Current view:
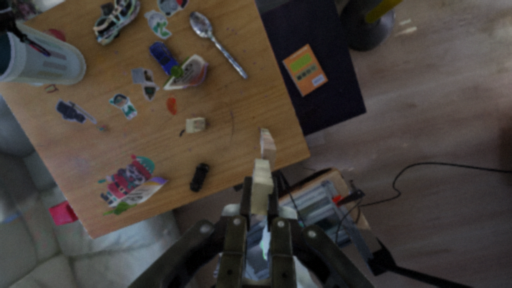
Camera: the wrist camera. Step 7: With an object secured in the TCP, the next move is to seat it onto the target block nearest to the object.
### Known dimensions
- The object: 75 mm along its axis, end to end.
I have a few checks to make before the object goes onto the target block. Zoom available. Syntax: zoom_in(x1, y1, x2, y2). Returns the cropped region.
zoom_in(200, 120, 300, 220)
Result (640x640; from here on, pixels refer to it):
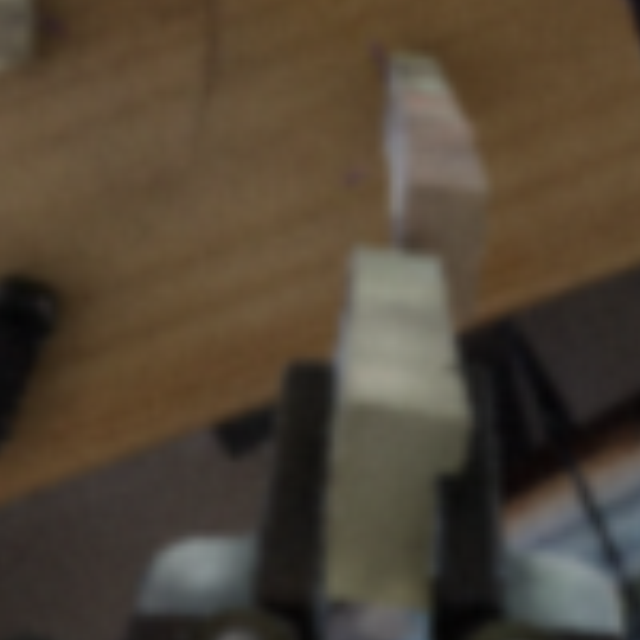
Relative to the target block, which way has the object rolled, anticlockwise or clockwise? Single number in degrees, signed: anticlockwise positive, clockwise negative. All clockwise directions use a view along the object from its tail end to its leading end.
-3
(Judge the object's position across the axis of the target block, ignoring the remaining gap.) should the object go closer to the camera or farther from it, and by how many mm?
closer to the camera, 9.8 mm
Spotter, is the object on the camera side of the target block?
No
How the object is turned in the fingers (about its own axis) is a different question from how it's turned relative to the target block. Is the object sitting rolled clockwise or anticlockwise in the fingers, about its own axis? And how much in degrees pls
Clockwise, 7°
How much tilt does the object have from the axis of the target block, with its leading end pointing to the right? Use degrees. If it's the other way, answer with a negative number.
-1
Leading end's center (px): (384, 318)
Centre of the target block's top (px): (440, 256)
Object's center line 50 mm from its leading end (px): (385, 429)
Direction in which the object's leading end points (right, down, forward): [0.02, -0.17, 0.99]
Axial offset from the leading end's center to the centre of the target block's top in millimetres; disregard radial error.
Hard to tell from this far: roughly 0 to 10 mm. A closer look would settle it.
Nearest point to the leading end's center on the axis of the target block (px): (441, 261)
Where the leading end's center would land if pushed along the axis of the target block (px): (384, 312)
